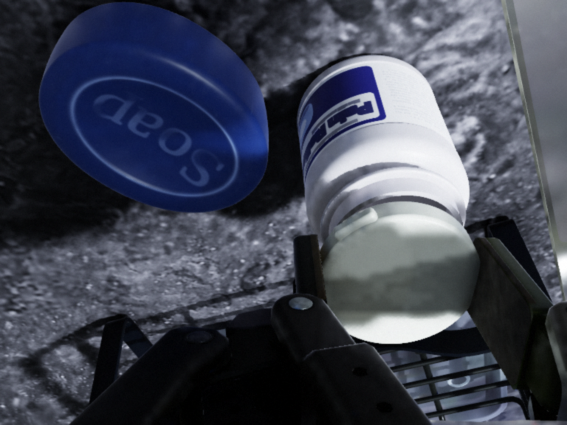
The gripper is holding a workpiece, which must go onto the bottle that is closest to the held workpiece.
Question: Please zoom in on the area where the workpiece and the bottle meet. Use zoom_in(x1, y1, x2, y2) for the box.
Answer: zoom_in(297, 120, 567, 390)
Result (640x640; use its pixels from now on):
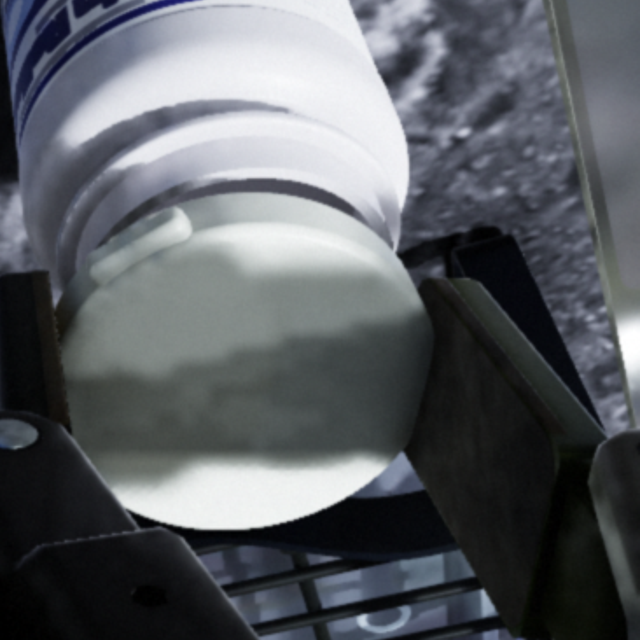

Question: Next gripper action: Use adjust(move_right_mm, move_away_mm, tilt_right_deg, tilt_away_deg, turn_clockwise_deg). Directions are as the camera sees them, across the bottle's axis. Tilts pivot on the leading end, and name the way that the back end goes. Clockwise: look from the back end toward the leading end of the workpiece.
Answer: adjust(2.4, -2.3, -1, 10, 0)
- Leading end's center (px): (231, 349)
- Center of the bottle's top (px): (236, 287)
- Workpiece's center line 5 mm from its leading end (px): (238, 377)
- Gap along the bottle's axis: 0.0073 m
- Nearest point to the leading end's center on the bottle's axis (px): (248, 332)
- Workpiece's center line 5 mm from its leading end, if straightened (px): (239, 382)
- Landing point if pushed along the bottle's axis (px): (220, 304)
